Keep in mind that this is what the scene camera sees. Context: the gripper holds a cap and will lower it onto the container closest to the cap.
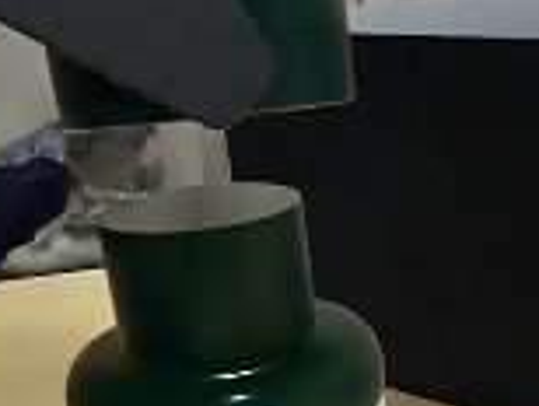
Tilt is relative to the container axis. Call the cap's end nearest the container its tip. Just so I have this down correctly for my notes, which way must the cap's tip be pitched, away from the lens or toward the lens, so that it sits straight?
Away
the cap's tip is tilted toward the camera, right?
yes
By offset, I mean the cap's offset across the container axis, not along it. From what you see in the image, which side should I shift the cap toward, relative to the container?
The left
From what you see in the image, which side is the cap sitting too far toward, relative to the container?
The right
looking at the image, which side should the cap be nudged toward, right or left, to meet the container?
left
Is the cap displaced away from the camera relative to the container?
No
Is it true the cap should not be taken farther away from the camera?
No
